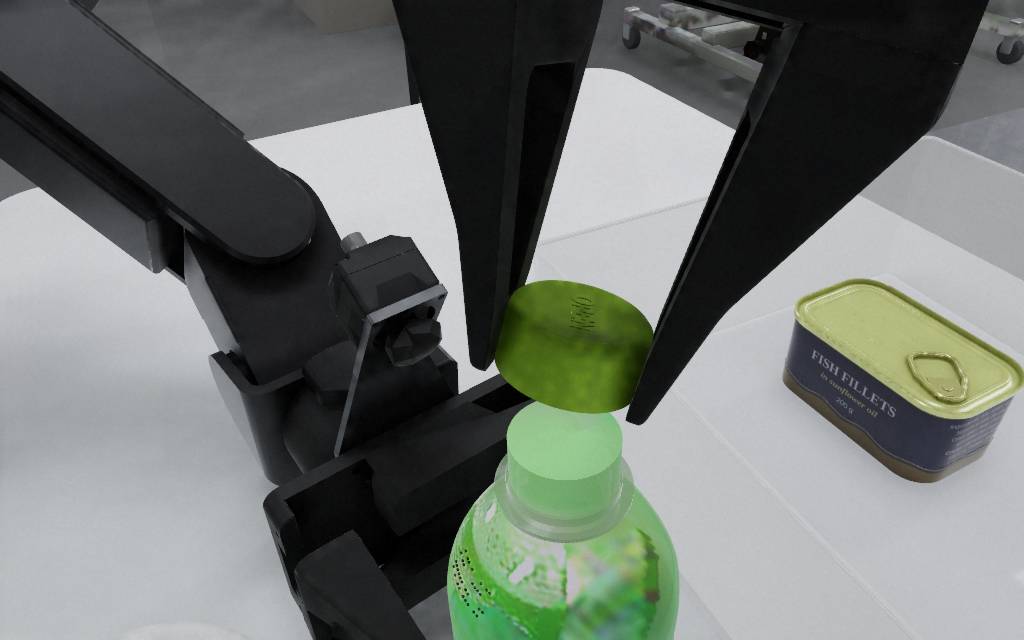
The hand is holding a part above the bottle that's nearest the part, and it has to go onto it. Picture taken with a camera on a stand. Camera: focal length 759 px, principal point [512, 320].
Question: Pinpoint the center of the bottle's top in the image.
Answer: [564, 435]
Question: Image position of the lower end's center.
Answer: [566, 369]
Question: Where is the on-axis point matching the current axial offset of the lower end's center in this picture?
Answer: [566, 368]
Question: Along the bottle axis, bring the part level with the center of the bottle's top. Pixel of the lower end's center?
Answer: [564, 436]
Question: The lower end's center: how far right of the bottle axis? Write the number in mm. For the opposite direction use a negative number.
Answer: 0
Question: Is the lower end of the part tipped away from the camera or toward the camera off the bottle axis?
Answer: Toward
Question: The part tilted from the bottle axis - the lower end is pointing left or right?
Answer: Left
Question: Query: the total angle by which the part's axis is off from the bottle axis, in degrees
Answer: 16°
